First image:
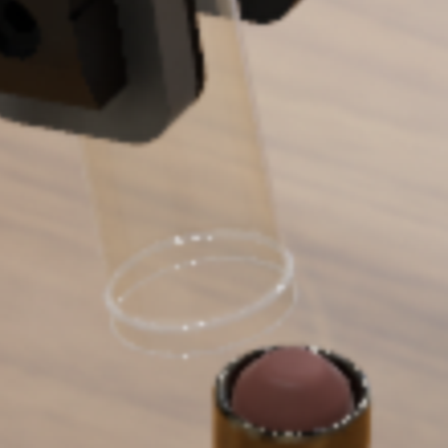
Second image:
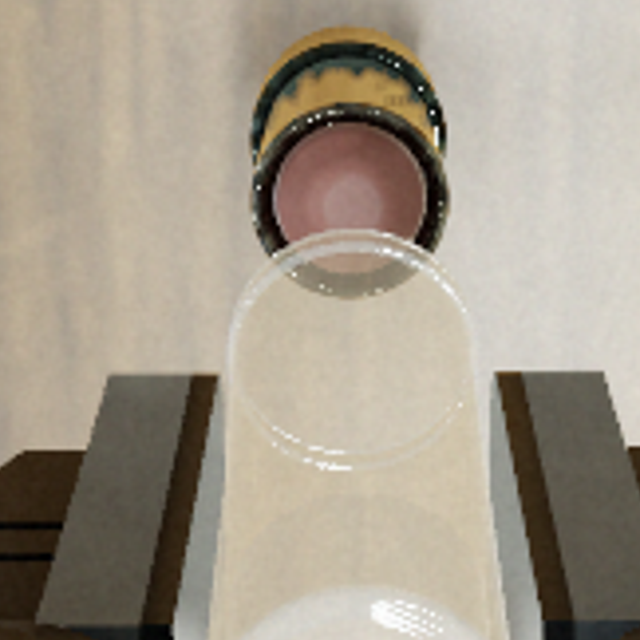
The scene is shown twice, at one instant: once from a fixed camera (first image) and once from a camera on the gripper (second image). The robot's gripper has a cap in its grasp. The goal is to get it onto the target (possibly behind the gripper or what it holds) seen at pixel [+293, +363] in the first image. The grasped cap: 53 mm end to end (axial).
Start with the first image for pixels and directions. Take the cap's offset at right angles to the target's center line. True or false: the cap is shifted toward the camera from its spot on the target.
False
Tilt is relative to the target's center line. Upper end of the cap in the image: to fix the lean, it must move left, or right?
right
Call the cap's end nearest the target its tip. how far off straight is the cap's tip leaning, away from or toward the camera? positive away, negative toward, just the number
-6°
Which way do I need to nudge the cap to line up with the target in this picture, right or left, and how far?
Right, 8.5 mm
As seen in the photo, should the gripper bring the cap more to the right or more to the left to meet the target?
It should bring it more to the right.
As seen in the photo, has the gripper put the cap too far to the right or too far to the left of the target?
It has put it too far to the left.
